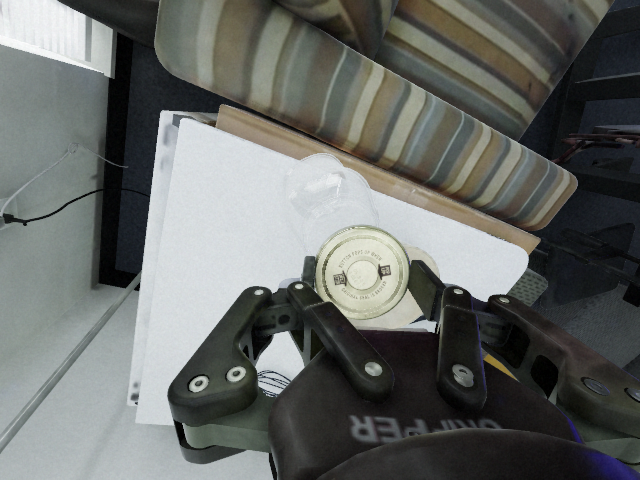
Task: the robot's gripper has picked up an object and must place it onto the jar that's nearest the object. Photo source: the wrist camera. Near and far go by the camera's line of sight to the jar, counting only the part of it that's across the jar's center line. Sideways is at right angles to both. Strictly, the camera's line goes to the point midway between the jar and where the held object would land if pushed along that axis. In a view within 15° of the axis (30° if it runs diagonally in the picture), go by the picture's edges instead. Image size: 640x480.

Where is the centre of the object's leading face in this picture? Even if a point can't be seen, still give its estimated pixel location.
(359, 270)

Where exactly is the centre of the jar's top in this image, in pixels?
(343, 240)

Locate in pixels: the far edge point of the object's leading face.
(379, 309)

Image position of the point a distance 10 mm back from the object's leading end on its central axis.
(362, 275)

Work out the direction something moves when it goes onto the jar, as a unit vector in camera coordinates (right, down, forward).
[-0.13, -0.44, 0.89]

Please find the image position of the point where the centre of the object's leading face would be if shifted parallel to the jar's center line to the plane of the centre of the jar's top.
(354, 259)

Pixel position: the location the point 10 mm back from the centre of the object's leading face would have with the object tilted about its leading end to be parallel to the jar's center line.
(364, 279)

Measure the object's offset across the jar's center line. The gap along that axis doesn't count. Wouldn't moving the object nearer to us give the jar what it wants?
Yes

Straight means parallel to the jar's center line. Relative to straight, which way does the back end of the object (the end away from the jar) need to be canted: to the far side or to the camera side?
Far side

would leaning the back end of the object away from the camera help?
yes
